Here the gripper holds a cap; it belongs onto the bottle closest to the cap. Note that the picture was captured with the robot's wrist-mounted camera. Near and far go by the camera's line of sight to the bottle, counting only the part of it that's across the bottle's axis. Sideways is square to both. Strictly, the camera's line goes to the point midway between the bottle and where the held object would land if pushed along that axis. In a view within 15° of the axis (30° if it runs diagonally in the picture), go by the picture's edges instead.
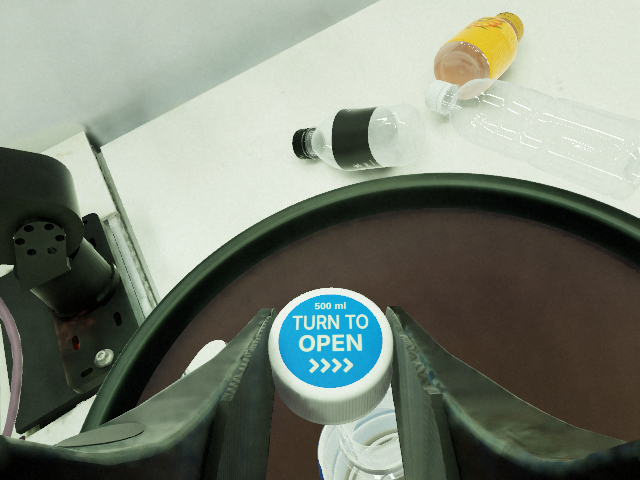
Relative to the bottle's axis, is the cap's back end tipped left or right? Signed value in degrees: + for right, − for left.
10

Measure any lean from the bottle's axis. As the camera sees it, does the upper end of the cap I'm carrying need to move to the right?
No

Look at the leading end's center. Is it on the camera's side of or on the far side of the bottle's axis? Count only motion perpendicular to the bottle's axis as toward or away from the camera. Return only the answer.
Camera's side

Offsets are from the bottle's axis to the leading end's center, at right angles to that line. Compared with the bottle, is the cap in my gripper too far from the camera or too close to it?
It's too close to the camera.

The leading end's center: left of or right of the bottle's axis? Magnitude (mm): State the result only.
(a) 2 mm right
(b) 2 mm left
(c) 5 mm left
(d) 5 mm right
c

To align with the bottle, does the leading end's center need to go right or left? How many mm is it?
Right, 5 mm
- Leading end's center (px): [332, 365]
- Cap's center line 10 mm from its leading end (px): [330, 347]
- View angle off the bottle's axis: 22°
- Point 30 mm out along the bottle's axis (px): [355, 376]
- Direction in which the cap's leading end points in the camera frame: [0.05, 0.62, 0.78]
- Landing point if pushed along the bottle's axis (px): [364, 430]
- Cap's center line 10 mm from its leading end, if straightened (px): [323, 348]
